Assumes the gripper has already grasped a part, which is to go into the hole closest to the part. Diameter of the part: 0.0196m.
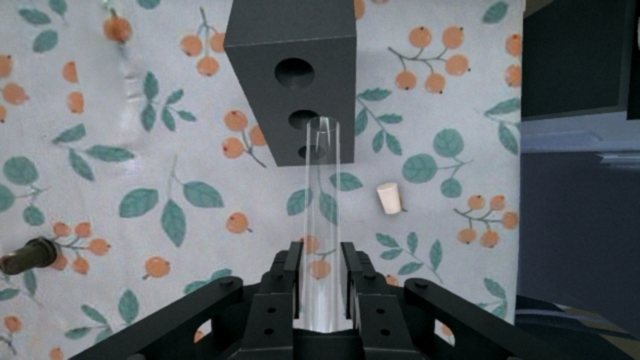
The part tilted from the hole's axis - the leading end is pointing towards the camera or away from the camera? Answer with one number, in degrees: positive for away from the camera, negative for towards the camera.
-9.5
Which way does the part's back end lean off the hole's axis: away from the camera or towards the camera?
away
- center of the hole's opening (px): (304, 120)
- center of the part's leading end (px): (323, 124)
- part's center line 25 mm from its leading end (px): (322, 162)
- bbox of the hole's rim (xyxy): [288, 109, 321, 130]
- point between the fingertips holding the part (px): (321, 264)
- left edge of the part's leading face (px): (307, 124)
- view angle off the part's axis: 61.3°
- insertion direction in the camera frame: [0.00, -0.89, 0.46]
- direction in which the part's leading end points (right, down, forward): [0.01, -0.95, 0.31]
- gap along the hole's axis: 4.5 mm
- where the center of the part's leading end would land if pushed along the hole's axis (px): (323, 118)
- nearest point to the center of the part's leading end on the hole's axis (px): (304, 126)
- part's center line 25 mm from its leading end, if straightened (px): (323, 159)
